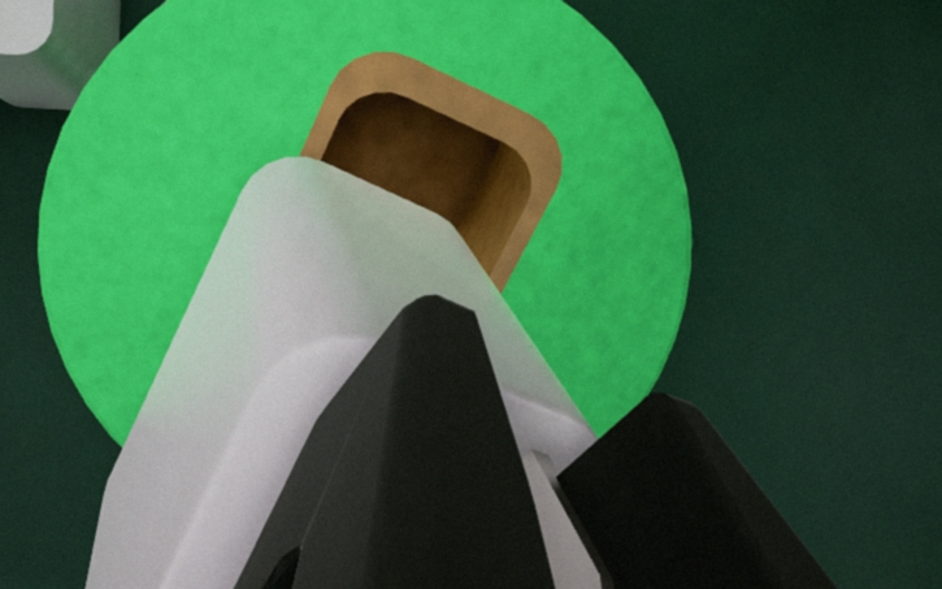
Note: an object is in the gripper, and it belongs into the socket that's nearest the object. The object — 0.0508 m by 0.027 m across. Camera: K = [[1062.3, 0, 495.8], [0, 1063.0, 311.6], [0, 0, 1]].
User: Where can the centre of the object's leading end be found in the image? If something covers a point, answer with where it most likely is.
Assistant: [285, 381]

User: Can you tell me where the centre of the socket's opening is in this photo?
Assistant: [378, 281]

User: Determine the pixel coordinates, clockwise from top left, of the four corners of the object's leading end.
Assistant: [267, 135], [485, 235], [300, 588], [86, 525]

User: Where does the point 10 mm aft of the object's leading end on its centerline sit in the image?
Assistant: [289, 420]

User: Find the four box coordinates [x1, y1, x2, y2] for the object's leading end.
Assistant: [86, 135, 485, 588]

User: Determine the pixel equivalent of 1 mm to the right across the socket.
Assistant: 6.7

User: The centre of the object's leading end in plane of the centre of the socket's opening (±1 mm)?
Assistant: no

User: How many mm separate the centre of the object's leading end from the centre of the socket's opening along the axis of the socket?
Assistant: 36.9 mm

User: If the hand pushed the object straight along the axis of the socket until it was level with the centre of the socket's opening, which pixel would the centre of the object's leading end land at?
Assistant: [298, 267]

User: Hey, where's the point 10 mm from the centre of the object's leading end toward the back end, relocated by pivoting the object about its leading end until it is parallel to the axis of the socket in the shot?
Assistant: [279, 423]

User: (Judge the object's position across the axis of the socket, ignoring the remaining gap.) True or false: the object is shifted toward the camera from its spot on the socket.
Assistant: True

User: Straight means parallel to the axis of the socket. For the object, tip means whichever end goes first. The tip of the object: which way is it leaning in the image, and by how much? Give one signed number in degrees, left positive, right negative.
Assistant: 6°

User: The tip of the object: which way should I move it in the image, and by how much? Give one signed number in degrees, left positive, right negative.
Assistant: -6°

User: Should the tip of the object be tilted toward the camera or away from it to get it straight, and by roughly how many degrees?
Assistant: Toward the camera, 2°

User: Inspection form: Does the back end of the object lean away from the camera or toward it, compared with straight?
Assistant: The back end leans 2° toward the camera.

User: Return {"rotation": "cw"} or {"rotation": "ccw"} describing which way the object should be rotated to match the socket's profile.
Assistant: {"rotation": "ccw"}
